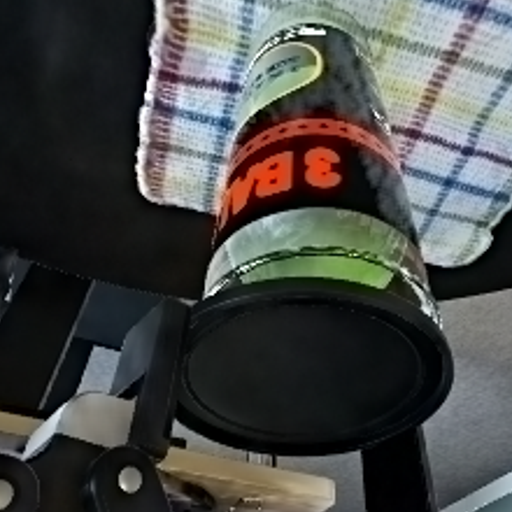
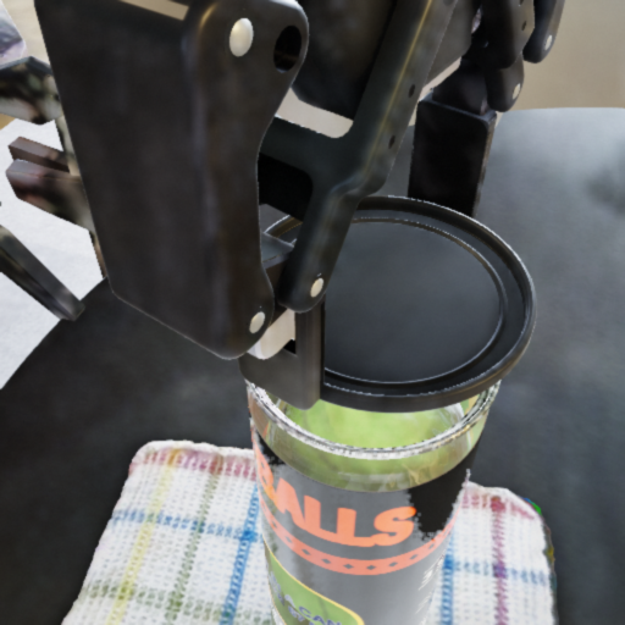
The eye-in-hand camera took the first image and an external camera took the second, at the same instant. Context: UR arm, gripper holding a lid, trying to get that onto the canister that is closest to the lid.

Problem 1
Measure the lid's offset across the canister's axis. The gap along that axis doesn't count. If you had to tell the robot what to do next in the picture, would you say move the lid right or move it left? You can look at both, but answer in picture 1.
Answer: I'd say move it right.
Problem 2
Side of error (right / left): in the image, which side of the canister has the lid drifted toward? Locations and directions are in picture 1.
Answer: Left
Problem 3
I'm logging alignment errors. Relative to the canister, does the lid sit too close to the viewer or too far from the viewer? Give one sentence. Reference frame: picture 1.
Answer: It sits too close to the viewer.
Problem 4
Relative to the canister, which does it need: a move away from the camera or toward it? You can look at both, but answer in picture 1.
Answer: away
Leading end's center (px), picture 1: [303, 375]
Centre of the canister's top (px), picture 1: [318, 341]
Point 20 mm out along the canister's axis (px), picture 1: [319, 400]
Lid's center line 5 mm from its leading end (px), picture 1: [303, 390]
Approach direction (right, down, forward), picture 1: [-0.02, -0.70, 0.72]
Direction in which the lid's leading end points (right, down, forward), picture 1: [-0.02, -0.70, 0.72]
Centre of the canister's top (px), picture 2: [370, 343]
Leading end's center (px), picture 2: [382, 296]
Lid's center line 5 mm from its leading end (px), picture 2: [383, 283]
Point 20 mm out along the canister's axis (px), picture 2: [374, 292]
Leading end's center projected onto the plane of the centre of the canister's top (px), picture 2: [379, 331]
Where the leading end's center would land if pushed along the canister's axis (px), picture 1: [303, 334]
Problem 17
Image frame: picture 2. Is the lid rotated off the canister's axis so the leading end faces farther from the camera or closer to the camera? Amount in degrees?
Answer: 0°
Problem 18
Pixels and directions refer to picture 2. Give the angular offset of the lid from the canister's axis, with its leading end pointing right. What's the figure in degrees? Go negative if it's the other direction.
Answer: 0
